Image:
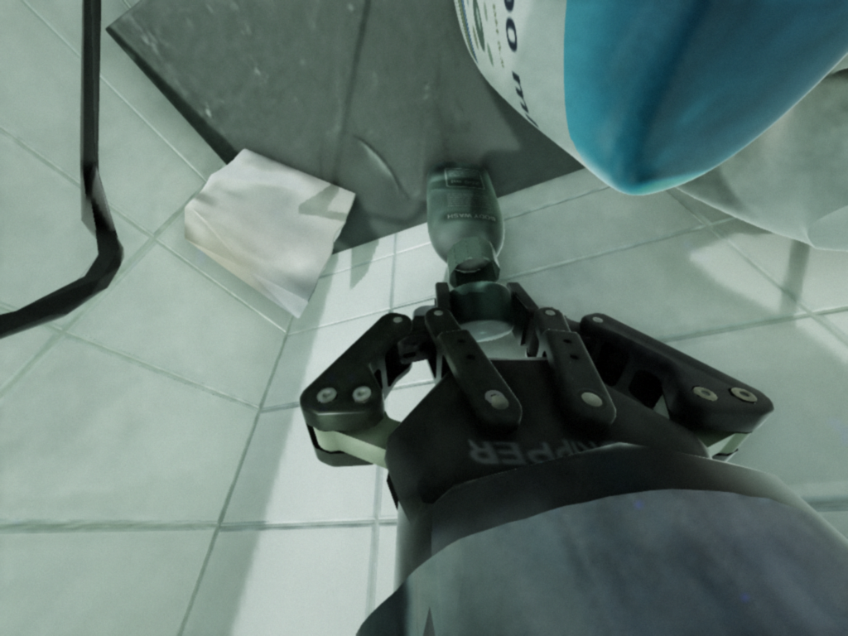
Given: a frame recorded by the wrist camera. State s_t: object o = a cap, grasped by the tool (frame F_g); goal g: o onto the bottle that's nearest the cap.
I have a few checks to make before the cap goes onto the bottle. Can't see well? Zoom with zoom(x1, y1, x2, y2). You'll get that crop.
zoom(390, 210, 530, 350)
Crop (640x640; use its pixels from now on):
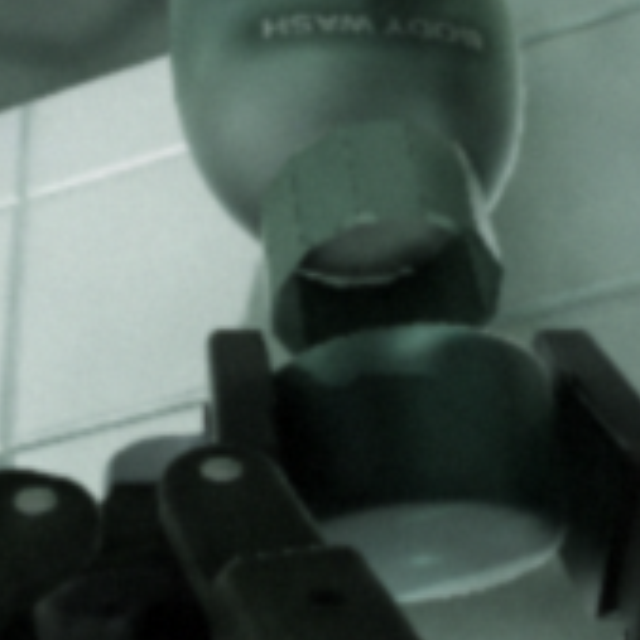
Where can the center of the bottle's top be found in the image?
(384, 301)
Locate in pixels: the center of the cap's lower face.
(399, 391)
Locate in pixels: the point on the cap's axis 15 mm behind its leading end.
(409, 494)
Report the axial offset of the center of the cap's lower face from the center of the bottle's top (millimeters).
18.6 mm
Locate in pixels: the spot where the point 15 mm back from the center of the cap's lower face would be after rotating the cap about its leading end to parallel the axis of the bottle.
(416, 480)
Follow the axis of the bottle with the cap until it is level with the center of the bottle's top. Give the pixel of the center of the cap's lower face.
(380, 293)
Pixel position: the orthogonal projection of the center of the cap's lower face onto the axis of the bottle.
(403, 399)
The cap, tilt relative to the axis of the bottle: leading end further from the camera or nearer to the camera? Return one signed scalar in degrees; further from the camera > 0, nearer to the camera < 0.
-11.8
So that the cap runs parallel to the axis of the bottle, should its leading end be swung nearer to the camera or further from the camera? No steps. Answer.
further
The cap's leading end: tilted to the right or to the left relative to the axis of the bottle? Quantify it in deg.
right, 4.3°
